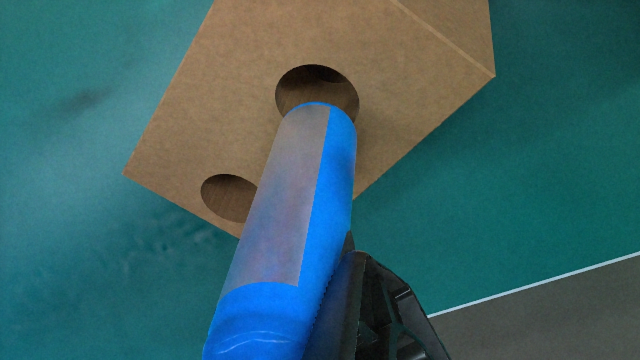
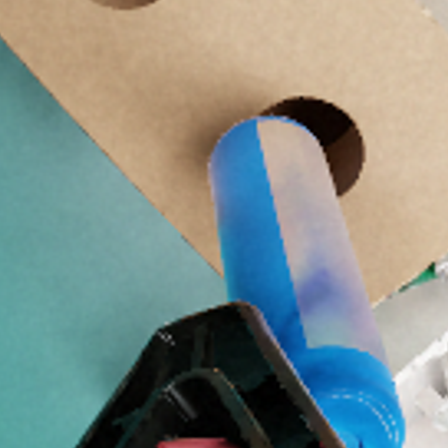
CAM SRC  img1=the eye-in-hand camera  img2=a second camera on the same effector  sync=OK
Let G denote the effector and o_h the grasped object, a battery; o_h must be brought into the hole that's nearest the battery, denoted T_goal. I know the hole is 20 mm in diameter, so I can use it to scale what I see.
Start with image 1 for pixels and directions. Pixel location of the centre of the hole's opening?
(316, 102)
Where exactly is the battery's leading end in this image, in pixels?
(318, 135)
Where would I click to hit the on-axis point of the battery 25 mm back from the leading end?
(304, 198)
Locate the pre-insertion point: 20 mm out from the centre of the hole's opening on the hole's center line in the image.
(298, 158)
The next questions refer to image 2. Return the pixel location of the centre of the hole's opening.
(303, 154)
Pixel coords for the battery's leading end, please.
(265, 163)
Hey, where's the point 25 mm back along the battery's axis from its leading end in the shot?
(286, 254)
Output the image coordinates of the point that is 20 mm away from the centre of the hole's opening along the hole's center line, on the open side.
(303, 208)
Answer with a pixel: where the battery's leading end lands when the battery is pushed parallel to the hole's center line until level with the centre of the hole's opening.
(266, 150)
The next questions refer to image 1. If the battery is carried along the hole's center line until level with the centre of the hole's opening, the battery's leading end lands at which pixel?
(321, 123)
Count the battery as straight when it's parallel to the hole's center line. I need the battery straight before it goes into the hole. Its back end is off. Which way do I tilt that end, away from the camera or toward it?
Away from the camera.
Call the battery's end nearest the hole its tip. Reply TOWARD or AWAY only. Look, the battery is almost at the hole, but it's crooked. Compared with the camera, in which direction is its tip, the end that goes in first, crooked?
AWAY
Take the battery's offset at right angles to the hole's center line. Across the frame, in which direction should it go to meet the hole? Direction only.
left
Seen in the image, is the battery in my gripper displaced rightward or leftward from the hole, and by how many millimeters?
Rightward, 2.6 mm
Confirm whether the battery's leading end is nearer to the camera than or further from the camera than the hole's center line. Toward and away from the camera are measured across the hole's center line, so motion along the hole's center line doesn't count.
Further
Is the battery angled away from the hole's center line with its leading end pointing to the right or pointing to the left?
Left
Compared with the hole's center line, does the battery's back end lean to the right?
Yes
